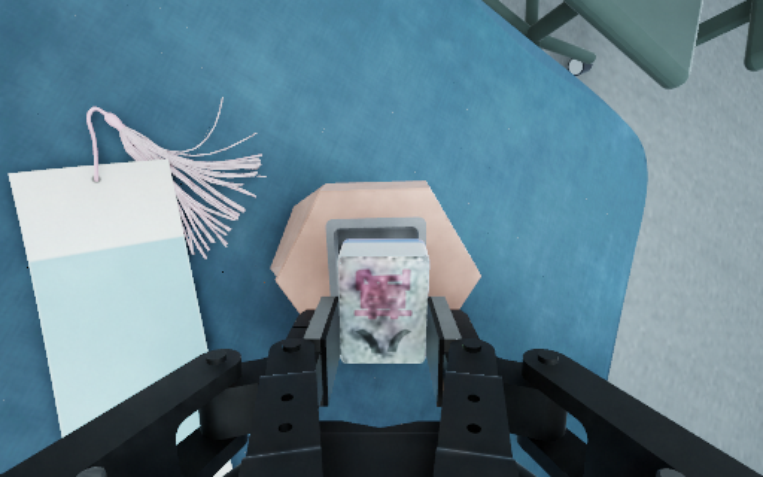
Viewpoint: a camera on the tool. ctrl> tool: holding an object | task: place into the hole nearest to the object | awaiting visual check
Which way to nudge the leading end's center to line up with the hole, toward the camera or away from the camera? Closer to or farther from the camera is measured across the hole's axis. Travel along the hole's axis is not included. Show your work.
Leading end at [383, 289], hole at [377, 278]
Gap along the axis ≈ 22.3 mm
Pushed straight in, it lands at [384, 269]
Its miss has a component of 9.4 px toward the camera
Scale that way ≈ 2.02 px/mm
Offset = 9.4 / 2.02 = 4.7 mm
Final answer: away
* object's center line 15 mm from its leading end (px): [383, 305]
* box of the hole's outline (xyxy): [333, 226, 418, 326]
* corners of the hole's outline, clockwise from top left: [333, 228], [418, 226], [418, 325], [339, 326]
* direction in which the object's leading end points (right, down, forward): [0.01, -0.28, 0.96]
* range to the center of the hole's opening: 19.5 cm
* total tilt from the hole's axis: 1 degree
